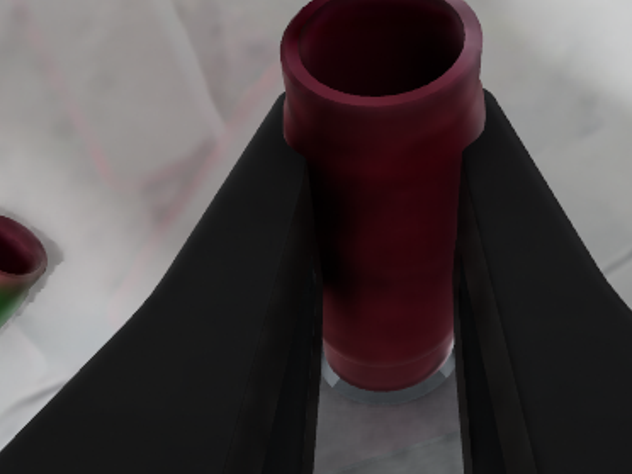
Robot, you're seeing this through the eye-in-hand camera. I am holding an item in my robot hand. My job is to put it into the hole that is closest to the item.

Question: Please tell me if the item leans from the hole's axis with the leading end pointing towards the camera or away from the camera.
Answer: away
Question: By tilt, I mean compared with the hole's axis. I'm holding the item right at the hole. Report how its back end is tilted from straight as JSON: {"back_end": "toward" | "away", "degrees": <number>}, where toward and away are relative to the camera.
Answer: {"back_end": "toward", "degrees": 4}
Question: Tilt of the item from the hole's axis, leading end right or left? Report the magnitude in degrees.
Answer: 1° right
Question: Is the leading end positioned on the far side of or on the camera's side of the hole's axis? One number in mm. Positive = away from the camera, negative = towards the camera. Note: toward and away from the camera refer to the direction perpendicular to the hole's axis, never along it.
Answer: -2.1
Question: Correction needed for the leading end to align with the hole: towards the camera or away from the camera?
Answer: away
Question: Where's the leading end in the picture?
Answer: [390, 339]
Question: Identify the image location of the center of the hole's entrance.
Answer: [390, 346]
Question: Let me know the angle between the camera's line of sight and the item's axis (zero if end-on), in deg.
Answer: 22
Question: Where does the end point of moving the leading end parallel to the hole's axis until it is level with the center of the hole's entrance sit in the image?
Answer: [389, 363]
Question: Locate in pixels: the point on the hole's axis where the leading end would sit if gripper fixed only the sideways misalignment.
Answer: [390, 322]
